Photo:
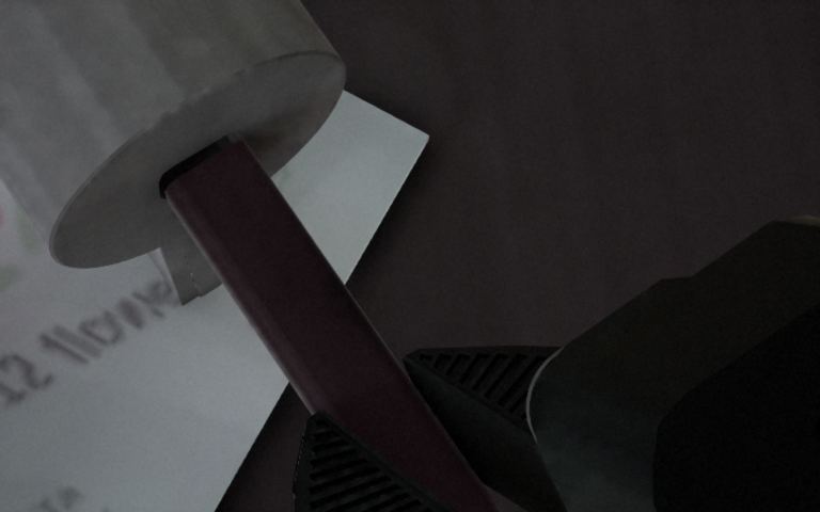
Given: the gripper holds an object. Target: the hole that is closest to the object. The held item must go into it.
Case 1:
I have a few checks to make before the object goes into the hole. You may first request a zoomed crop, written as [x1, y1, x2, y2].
[0, 42, 470, 512]
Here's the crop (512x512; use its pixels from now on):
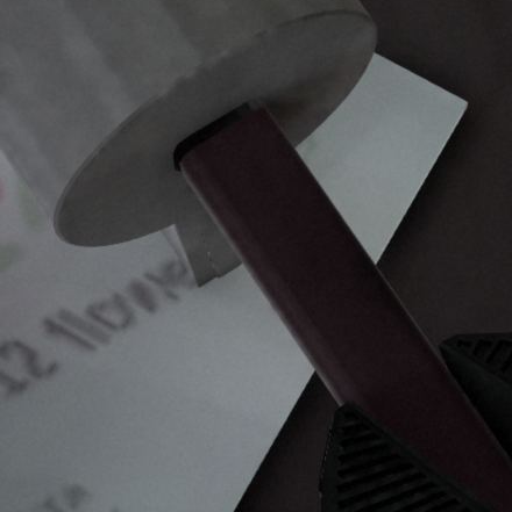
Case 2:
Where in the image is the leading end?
(225, 142)
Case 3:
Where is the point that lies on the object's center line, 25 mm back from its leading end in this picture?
(293, 241)
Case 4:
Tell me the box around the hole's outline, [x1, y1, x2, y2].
[172, 95, 266, 171]
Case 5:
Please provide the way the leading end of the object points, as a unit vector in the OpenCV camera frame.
[-0.56, -0.80, 0.21]
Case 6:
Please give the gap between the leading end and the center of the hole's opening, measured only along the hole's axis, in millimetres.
2
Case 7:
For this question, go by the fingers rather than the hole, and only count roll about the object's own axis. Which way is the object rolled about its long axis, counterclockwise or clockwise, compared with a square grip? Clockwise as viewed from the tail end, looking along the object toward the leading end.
counterclockwise
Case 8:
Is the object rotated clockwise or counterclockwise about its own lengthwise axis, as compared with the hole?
counterclockwise
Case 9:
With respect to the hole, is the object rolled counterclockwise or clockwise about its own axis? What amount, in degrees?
5 degrees counterclockwise
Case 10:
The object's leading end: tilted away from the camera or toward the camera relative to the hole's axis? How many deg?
2 degrees toward
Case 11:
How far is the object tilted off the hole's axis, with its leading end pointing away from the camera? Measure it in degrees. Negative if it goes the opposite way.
-2
